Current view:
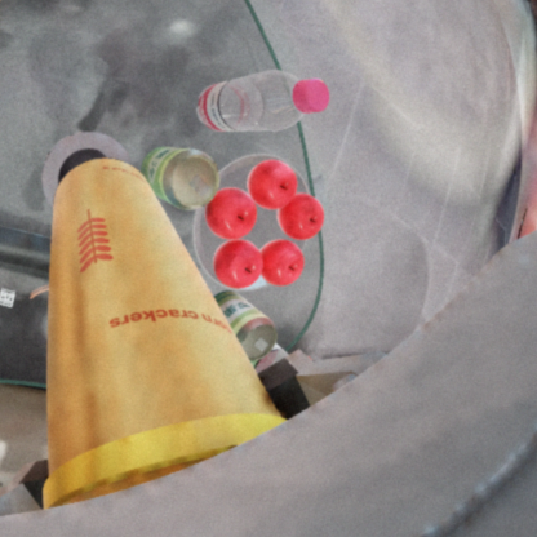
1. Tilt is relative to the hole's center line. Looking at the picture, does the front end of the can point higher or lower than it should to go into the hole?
higher
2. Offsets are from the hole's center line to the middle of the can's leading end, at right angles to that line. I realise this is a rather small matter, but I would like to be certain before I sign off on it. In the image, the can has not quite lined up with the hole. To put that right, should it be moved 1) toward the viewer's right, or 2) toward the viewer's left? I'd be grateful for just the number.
1
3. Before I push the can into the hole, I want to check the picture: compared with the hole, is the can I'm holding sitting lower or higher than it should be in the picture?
higher
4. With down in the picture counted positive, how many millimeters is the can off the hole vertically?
-3.9 mm
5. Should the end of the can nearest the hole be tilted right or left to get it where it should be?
left
